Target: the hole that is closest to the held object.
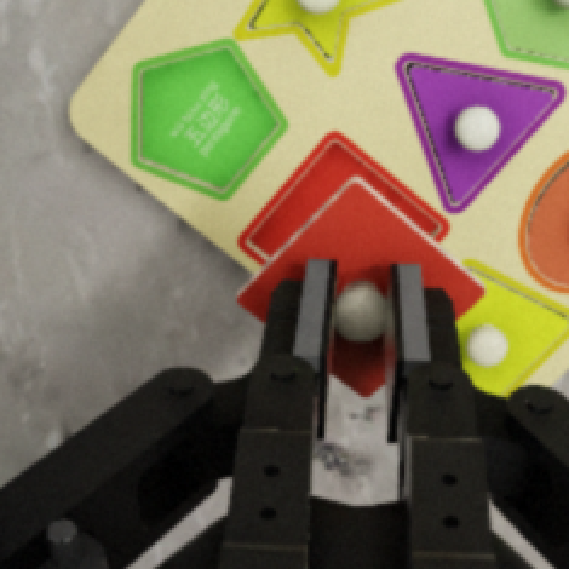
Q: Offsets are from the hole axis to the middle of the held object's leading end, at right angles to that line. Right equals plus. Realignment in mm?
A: -5.0 mm
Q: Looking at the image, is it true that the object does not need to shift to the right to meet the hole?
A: Yes
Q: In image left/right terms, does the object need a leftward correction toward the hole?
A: Yes
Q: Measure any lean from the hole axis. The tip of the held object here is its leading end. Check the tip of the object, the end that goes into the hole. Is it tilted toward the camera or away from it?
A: Toward the camera
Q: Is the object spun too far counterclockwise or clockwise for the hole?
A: Clockwise
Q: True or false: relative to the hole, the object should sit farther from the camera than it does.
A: True
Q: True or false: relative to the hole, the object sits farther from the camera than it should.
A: False
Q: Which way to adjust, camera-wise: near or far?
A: Far.
